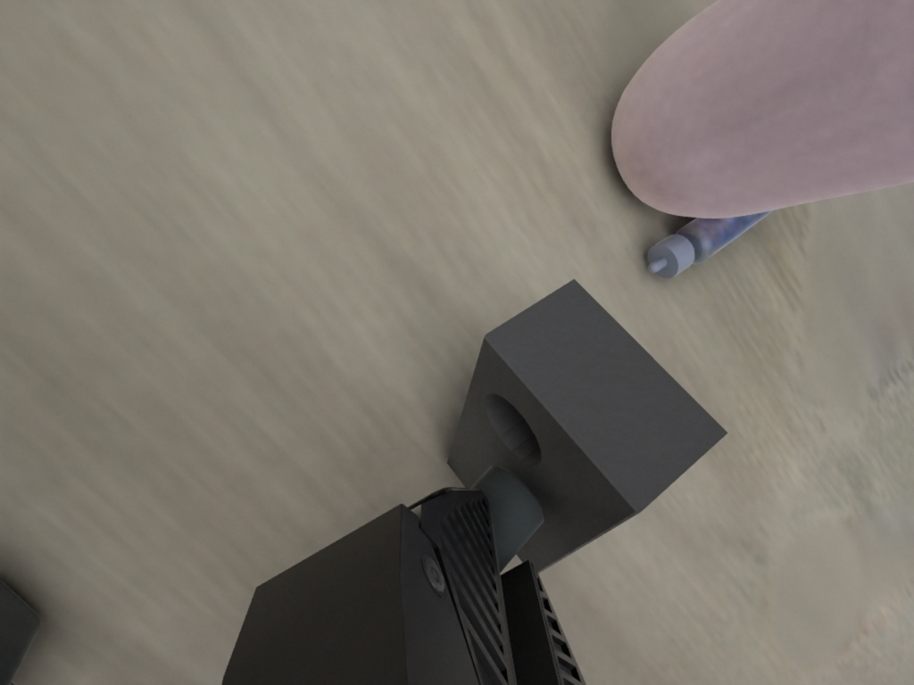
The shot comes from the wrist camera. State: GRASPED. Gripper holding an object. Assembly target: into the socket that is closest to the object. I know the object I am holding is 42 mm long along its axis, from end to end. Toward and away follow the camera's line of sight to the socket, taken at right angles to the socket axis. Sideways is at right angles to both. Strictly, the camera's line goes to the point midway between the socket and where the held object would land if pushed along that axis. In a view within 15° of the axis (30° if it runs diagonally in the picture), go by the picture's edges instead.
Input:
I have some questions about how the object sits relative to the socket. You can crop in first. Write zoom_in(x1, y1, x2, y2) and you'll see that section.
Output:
zoom_in(400, 360, 670, 630)
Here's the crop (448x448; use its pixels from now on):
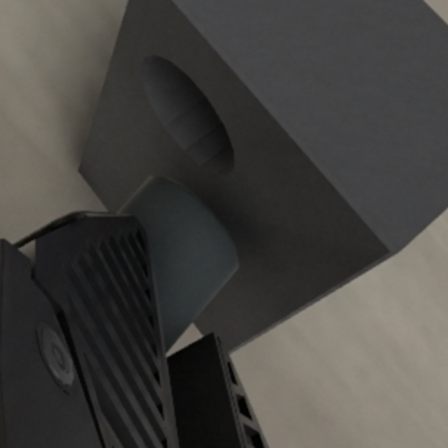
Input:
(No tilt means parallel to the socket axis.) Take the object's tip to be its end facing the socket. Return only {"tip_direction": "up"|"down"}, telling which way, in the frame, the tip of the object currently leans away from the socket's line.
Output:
{"tip_direction": "up"}
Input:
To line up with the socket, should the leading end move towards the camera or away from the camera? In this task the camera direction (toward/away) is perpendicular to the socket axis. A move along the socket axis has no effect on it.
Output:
towards
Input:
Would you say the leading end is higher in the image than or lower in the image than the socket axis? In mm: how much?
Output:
12 mm lower
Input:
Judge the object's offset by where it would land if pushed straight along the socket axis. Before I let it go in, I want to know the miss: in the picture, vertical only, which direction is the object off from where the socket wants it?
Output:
Down
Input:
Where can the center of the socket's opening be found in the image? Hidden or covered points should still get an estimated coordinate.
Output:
[185, 115]
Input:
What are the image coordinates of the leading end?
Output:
[195, 219]
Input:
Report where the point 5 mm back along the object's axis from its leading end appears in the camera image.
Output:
[172, 242]
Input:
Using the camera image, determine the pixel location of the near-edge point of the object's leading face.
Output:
[214, 209]
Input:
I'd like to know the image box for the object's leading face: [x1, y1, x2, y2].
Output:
[151, 171, 243, 267]
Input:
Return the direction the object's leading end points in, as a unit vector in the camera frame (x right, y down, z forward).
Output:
[0.72, -0.58, 0.39]
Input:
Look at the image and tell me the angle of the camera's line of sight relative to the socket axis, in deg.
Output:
68
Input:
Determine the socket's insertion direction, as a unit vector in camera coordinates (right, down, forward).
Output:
[0.79, -0.49, 0.38]
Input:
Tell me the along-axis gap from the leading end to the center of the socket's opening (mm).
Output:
4
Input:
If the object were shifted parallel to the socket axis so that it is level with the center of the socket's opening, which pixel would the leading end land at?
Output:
[214, 204]
